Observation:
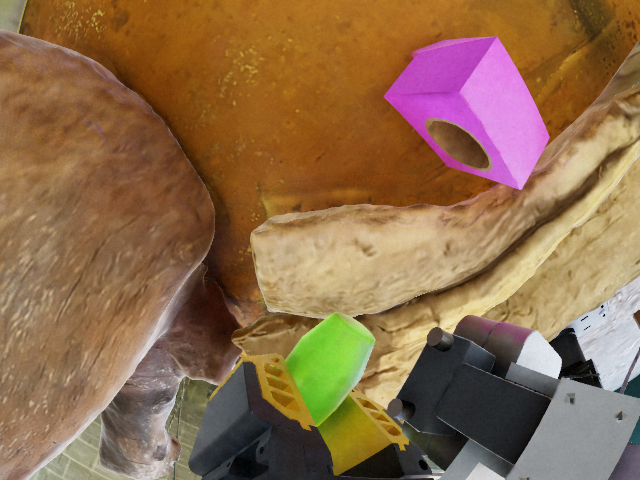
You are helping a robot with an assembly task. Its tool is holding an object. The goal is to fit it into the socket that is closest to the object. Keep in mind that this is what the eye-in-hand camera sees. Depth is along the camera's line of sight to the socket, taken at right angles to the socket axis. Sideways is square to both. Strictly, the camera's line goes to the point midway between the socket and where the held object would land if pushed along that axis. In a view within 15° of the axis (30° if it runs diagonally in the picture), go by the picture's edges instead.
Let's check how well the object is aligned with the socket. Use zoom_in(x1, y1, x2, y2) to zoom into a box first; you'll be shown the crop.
zoom_in(230, 30, 620, 420)
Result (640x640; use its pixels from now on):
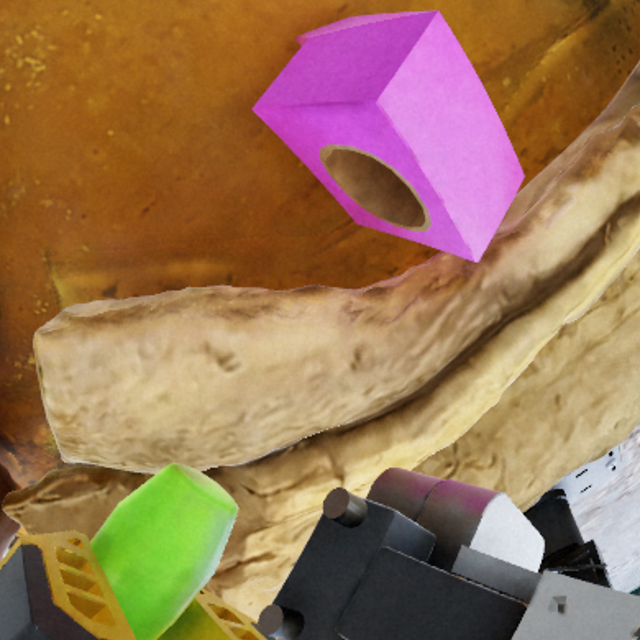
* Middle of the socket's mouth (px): (374, 189)
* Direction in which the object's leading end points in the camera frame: [0.55, -0.84, -0.03]
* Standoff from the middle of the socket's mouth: 104.2 mm
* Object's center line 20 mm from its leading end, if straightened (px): (165, 530)
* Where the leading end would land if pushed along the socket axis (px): (421, 195)

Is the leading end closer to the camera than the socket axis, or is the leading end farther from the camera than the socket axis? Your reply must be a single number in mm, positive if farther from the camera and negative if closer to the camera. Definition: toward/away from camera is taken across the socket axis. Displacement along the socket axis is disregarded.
-17.4

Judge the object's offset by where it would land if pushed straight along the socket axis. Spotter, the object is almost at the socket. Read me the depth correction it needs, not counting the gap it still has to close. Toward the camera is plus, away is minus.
-17.4 mm

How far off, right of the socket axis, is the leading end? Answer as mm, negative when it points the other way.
13.2

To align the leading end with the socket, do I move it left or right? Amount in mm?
13.2 mm left

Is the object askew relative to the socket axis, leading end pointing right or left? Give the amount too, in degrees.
5° left

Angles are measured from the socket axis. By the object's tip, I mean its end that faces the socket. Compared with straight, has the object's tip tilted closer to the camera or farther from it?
Farther from the camera.

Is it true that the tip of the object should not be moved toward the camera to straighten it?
No
